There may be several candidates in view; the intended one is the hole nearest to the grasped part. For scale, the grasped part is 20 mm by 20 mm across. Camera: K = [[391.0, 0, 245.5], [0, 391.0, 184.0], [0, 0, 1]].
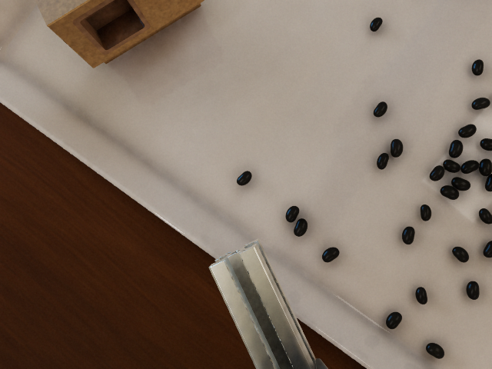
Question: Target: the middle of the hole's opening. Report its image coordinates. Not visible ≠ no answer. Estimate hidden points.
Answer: (114, 24)
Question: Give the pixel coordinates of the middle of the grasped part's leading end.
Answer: (234, 252)
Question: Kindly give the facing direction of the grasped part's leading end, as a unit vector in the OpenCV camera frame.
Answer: [-0.43, -0.90, 0.03]
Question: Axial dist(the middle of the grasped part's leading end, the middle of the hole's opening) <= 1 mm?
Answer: no
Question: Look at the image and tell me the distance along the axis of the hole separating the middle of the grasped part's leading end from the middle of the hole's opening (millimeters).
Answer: 120.4
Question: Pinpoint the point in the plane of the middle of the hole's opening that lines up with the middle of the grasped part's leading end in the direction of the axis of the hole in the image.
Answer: (120, 35)
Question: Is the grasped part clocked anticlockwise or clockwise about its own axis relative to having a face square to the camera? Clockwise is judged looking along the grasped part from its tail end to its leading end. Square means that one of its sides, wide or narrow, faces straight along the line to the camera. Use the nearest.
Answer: anticlockwise
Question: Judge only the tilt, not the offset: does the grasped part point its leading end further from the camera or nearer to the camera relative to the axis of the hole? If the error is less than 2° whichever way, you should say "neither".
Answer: nearer
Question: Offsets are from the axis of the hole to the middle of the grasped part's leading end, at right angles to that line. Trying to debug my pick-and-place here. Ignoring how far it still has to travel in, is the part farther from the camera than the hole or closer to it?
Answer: Farther
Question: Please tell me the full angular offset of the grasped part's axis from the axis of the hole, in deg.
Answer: 15
